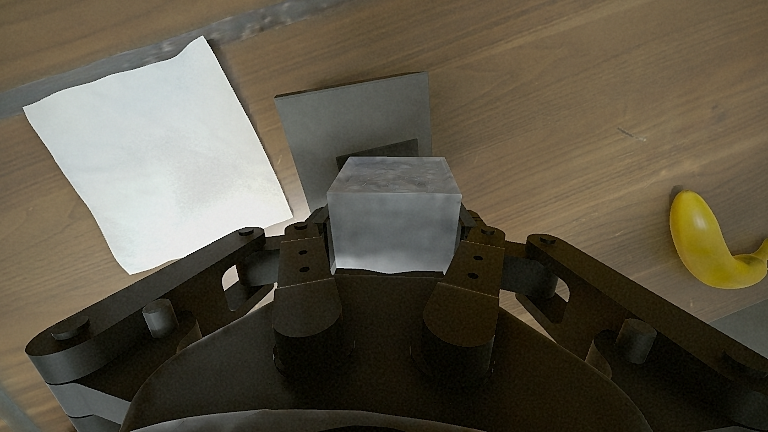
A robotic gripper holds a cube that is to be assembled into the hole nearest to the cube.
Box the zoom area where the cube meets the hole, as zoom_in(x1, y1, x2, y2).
zoom_in(340, 60, 570, 290)
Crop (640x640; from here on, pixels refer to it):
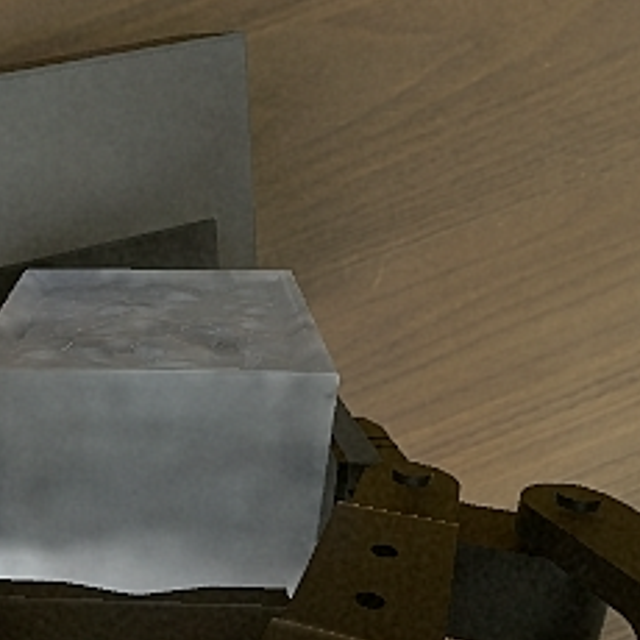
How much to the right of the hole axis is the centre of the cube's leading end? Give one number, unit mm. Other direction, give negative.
0
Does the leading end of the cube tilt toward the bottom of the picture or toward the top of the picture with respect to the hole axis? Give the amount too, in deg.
1.6° up
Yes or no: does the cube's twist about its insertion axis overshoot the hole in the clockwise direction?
Yes
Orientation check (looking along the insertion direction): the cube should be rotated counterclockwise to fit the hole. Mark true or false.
True
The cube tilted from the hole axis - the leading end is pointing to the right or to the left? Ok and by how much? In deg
21.9° right
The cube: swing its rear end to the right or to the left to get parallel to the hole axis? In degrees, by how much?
21.9° right
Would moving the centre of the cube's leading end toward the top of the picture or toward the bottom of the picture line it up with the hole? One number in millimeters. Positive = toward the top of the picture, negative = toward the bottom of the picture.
-1
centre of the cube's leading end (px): x=156, y=384
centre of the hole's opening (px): x=121, y=348
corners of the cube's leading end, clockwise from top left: x=25, y=268, x=292, y=269, x=270, y=485, x=42, y=480
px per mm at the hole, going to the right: 3.9
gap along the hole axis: 25 mm
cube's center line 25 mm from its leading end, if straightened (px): x=201, y=434
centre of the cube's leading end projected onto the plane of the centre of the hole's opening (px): x=121, y=346
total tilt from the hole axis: 21.9°
